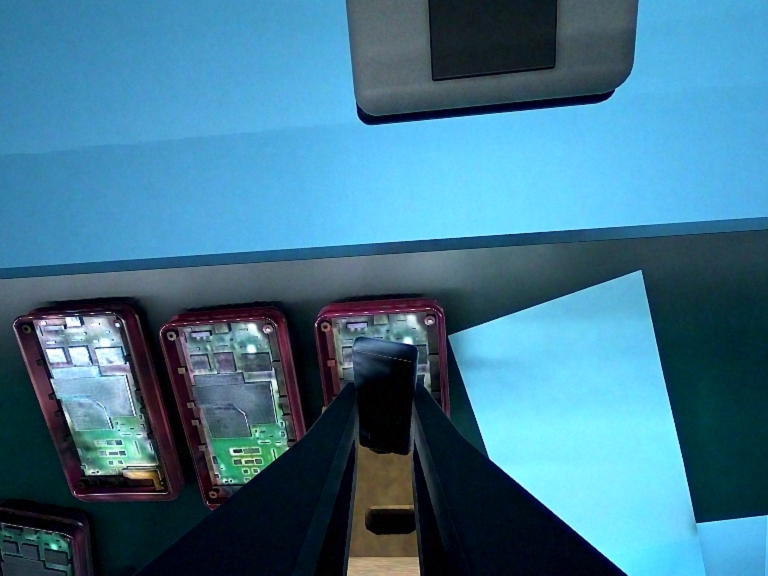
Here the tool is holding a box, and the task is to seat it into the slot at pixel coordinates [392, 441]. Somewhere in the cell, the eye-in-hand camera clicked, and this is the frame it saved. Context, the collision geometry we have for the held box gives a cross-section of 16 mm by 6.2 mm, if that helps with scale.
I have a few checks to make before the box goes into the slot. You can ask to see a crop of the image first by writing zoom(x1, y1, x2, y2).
zoom(250, 310, 500, 560)
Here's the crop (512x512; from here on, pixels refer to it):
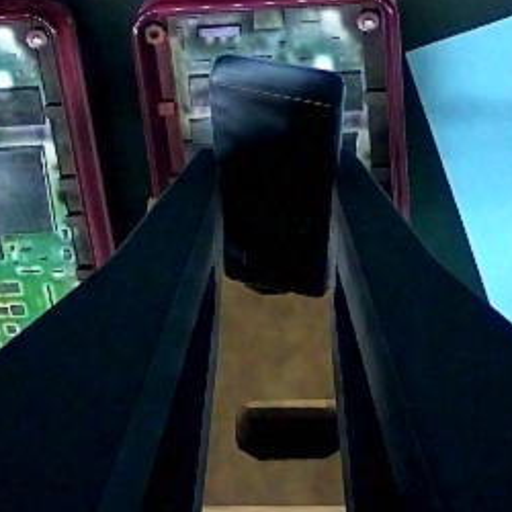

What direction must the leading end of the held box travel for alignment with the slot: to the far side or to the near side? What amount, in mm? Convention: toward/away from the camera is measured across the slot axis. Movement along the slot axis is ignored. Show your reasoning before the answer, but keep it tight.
Leading end at x=276, y=276, slot at x=291, y=270
Gap along the axis ≈ 28.3 mm
Pushed straight in, it lands at x=295, y=342
Its miss has a component of 70.6 px to the near side
Scale that way ≈ 5.55 px/mm
Offset = 70.6 / 5.55 = 12.7 mm
Final answer: Far side, 12.7 mm

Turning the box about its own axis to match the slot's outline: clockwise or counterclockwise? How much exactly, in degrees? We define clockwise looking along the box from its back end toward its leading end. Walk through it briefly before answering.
Across its leading end, its midline runs from x=226, y=265 to x=328, y=287
Matched to the slot, that would run from x=224, y=275 to x=329, y=277
So it's rolled about 12° clockwise
Final answer: Counterclockwise, 12°

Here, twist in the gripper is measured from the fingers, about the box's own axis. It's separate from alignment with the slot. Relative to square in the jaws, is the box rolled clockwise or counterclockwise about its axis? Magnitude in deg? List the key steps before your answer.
Across its leading end, its midline runs from x=226, y=265 to x=328, y=287
Square in the fingers, that would run from x=224, y=276 to x=329, y=276
So it's rolled about 13° clockwise
Final answer: Clockwise, 13°

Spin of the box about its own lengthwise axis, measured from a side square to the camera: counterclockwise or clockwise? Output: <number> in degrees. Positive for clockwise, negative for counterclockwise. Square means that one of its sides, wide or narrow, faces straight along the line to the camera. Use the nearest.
13

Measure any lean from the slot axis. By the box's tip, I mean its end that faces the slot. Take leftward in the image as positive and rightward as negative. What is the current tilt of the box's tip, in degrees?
8°

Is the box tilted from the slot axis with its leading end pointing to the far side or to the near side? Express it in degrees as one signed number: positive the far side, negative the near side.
-4

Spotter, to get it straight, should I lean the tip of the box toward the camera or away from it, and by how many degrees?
Away from the camera, 4°
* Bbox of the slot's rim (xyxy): [242, 246, 341, 294]
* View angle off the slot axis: 24°
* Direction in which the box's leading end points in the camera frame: [0.00, 0.76, 0.65]
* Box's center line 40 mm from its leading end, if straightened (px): x=236, y=136
